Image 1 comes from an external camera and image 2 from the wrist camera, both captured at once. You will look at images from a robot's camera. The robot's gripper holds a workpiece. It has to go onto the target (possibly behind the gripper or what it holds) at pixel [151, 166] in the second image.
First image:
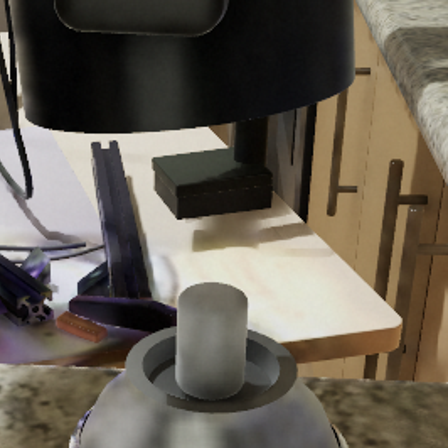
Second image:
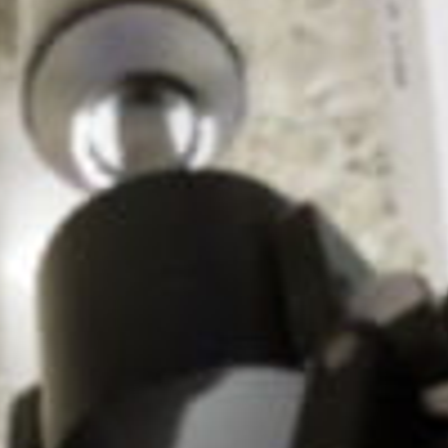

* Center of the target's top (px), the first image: (212, 295)
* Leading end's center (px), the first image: (185, 94)
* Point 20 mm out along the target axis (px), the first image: (217, 184)
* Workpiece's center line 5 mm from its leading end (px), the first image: (182, 62)
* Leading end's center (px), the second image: (179, 283)
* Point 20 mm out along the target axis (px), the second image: (162, 214)
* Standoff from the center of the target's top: 33.6 mm
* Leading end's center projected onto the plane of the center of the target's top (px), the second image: (157, 195)
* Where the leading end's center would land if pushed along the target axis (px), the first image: (181, 283)

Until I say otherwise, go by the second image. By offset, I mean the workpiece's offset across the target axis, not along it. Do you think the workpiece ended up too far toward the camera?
No

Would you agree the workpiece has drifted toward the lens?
No

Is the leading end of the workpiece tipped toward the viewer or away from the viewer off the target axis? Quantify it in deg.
Toward, 8.2°
